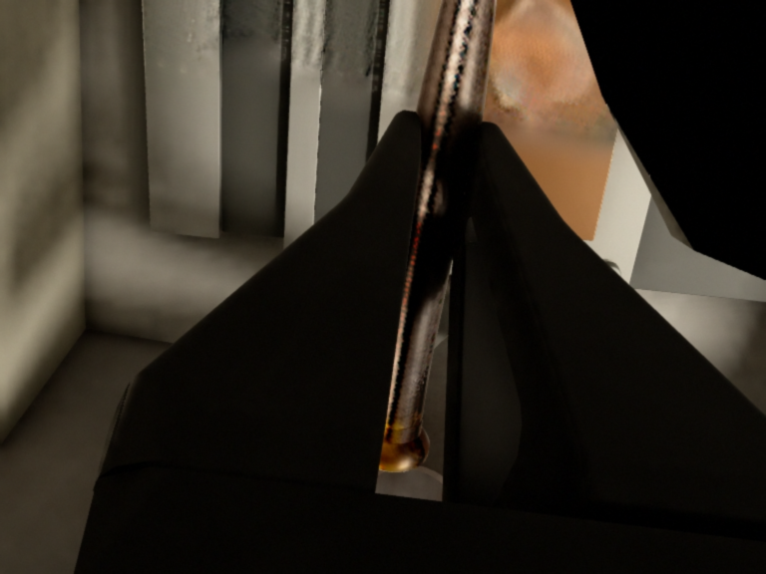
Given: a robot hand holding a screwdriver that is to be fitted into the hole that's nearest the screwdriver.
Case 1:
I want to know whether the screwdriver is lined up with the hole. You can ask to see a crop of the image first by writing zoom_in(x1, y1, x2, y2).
zoom_in(160, 130, 550, 520)
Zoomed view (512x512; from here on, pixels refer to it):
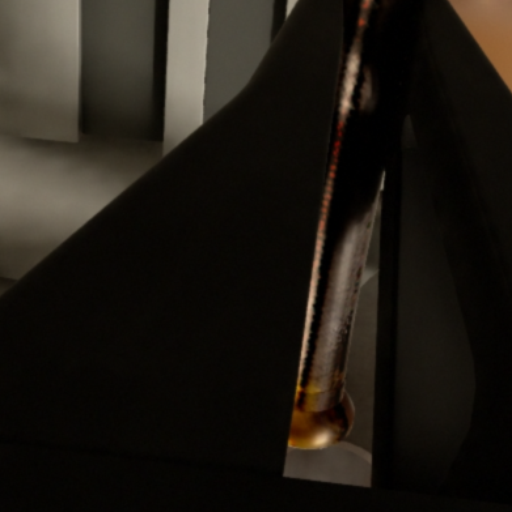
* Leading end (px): (301, 423)
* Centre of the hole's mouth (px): (328, 481)
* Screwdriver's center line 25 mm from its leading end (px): (329, 267)
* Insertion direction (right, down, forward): [-0.13, 0.87, 0.47]
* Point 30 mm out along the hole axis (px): (365, 295)
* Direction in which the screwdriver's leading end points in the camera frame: [-0.14, 0.87, 0.47]
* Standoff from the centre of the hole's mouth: 6 mm
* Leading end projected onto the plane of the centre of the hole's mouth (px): (295, 456)
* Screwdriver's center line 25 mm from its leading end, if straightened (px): (329, 267)
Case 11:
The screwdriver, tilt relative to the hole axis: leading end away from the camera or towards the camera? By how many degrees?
0°
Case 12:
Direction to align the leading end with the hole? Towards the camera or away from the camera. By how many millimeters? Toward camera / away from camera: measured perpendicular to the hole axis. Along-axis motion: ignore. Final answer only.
4 mm towards
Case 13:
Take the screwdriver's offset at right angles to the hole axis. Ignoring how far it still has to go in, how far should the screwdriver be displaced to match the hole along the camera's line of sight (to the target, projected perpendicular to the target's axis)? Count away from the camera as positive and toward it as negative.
-4 mm
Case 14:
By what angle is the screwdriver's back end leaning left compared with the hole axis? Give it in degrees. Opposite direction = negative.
0
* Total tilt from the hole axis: 0°
